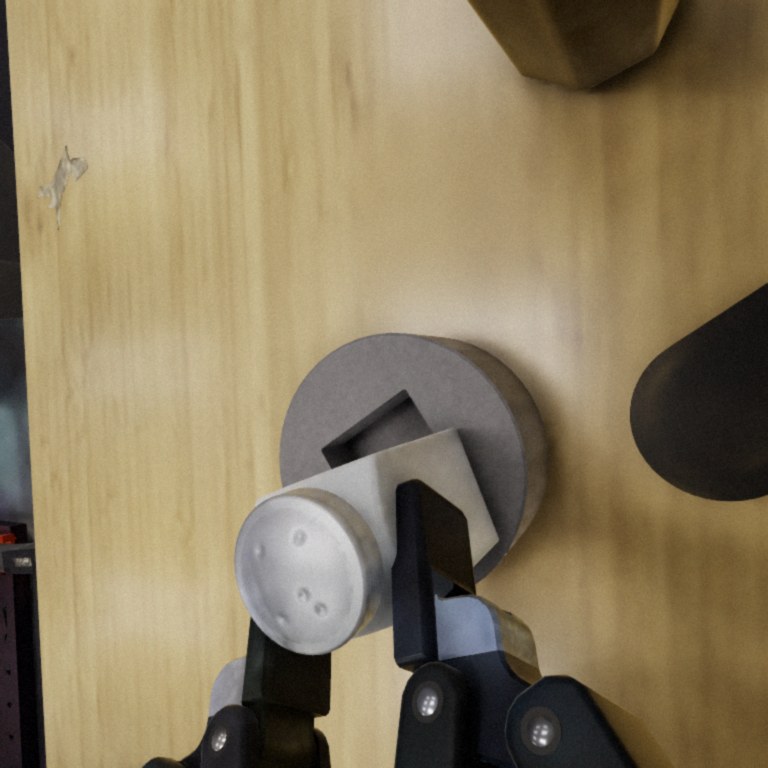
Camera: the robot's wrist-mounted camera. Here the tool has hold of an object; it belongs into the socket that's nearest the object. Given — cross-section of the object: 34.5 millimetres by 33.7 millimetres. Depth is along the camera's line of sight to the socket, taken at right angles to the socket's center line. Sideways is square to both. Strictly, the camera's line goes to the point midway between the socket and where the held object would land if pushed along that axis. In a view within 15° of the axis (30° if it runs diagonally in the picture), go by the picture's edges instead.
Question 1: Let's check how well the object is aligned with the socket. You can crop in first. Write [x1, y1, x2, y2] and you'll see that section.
[240, 290, 630, 680]
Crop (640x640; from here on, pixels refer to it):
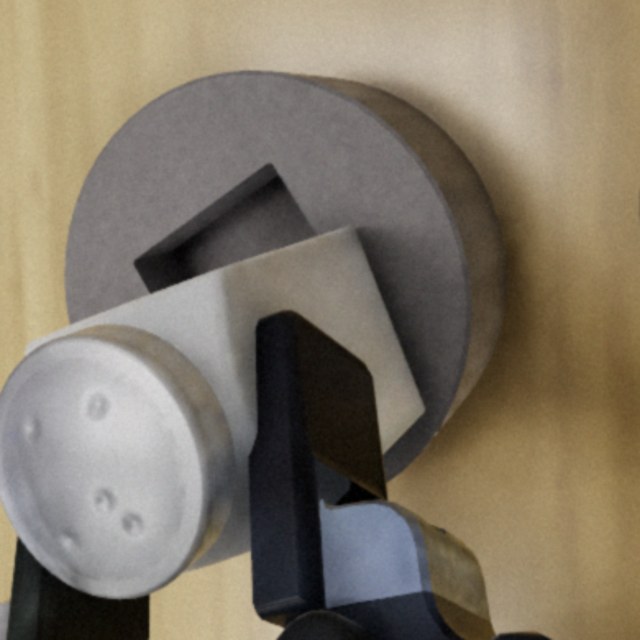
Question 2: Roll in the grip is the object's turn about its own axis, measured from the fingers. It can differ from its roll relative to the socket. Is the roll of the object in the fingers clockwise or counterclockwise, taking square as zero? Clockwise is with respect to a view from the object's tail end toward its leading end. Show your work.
Across its leading end, its midline runs from (271, 255) to (339, 435)
Square in the fingers, that would run from (269, 256) to (341, 434)
So it's rolled about 2° clockwise
Answer: Clockwise
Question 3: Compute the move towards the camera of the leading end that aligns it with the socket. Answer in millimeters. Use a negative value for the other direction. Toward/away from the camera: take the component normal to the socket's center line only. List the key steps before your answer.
Leading end at (304, 344), socket at (246, 293)
Gap along the axis ≈ 0.4 mm
Pushed straight in, it lands at (305, 344)
Its miss has a component of 31.6 px closer to the camera
Scale that way ≈ 4.96 px/mm
Offset = 31.6 / 4.96 = 6.4 mm
Answer: -6.4
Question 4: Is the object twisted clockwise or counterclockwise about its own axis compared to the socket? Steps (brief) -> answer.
Across its leading end, its midline runs from (271, 255) to (339, 435)
Matched to the socket, that would run from (256, 263) to (355, 428)
So it's rolled about 12° clockwise
Answer: Clockwise
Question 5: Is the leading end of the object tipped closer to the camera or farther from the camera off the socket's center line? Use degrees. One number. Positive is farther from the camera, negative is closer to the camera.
-1
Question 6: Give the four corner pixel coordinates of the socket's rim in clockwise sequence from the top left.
(131, 261), (270, 161), (375, 329), (223, 421)
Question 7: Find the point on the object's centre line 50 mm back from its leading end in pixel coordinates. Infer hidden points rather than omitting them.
(158, 429)
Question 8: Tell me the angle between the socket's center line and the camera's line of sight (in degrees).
27°
